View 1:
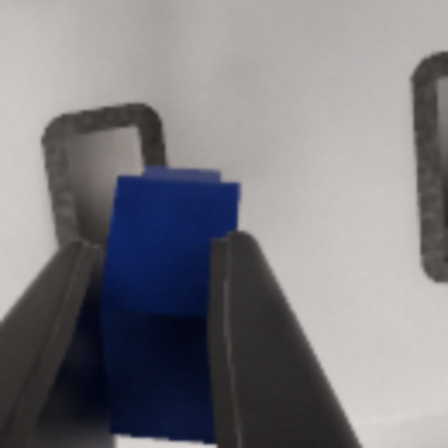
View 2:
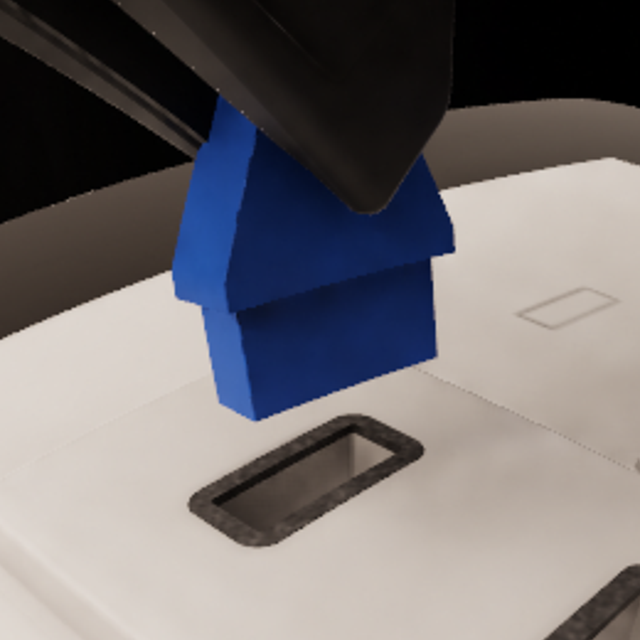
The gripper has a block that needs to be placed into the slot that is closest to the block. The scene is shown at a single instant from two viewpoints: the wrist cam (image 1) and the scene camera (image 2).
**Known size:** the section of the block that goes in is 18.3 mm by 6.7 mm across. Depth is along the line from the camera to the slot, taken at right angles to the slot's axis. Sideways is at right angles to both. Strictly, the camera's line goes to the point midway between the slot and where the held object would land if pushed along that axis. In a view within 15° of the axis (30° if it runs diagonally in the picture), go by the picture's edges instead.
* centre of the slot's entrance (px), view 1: [114, 227]
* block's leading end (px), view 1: [175, 267]
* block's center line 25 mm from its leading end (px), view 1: [159, 372]
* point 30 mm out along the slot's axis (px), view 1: [150, 324]
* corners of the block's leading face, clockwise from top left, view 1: [144, 165], [221, 170], [204, 365], [132, 359]
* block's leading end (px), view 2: [330, 377]
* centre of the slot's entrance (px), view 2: [310, 472]
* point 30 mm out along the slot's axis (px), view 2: [310, 168]
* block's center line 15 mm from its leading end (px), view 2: [310, 207]
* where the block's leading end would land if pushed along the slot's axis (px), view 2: [330, 495]
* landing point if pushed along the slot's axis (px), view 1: [158, 233]
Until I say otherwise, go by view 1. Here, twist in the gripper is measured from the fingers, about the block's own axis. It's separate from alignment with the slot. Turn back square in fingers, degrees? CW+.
-7°
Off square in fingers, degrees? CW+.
+7°
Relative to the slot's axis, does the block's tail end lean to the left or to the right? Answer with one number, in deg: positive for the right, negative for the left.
-10
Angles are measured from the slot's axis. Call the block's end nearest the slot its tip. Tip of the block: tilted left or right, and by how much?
Right by 10°
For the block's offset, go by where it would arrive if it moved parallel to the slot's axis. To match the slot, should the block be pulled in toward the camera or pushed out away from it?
Pulled in
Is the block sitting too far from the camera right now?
Yes
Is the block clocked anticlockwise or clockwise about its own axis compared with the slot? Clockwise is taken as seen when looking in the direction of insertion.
clockwise
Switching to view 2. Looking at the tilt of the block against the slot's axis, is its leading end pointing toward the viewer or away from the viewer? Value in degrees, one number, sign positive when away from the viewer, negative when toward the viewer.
-8
